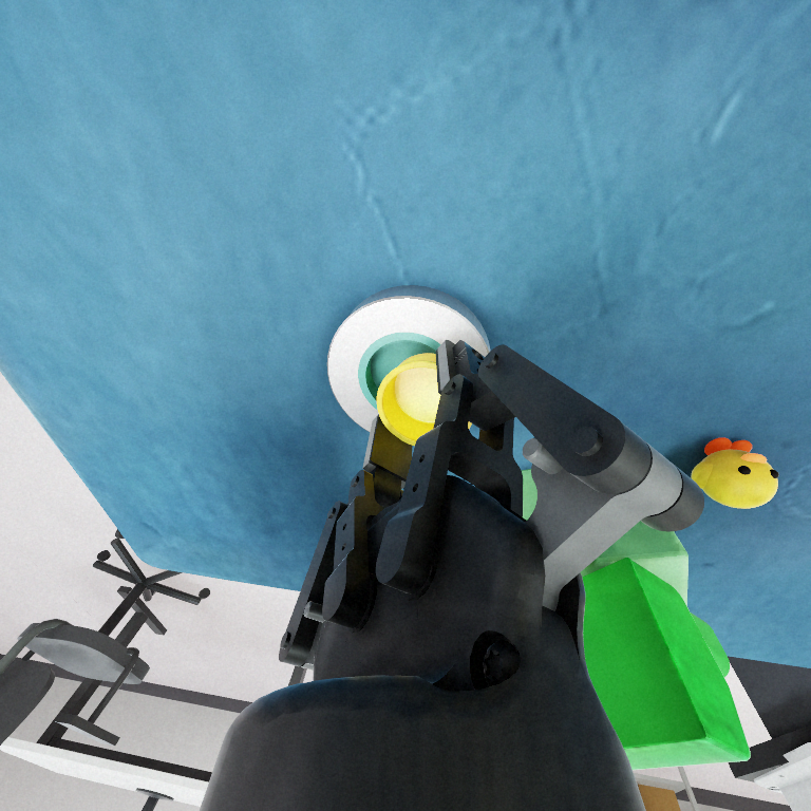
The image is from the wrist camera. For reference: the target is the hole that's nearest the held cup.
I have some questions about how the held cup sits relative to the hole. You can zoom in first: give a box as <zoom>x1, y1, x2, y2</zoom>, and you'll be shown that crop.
<zoom>330, 260, 600, 530</zoom>
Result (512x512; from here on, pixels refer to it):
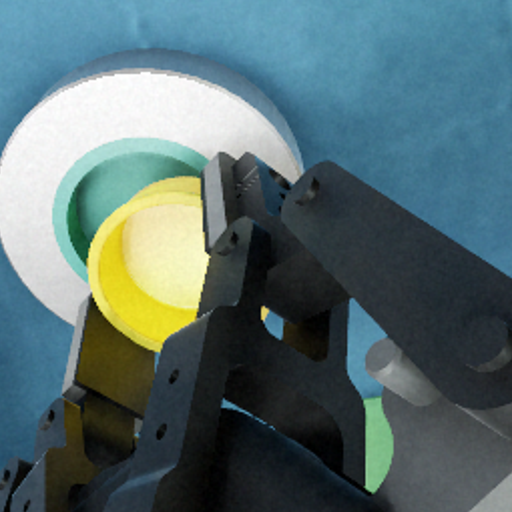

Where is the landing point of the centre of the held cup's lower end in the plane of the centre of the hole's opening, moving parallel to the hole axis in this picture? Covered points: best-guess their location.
[190, 237]

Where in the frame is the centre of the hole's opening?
[146, 229]

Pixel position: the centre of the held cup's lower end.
[189, 247]

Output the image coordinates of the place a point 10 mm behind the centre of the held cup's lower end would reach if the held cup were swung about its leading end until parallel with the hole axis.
[186, 266]

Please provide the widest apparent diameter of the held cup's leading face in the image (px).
153

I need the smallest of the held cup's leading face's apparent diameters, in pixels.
134

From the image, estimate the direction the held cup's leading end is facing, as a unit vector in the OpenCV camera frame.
[0.20, -0.49, 0.85]

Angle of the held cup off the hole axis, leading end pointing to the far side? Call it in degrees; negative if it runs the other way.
3

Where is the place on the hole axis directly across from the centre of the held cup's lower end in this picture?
[144, 238]

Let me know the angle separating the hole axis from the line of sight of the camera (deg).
30

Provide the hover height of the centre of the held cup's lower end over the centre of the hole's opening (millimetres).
5.4

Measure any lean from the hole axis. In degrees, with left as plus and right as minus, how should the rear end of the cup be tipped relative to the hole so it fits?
-4°

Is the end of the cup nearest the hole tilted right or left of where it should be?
right
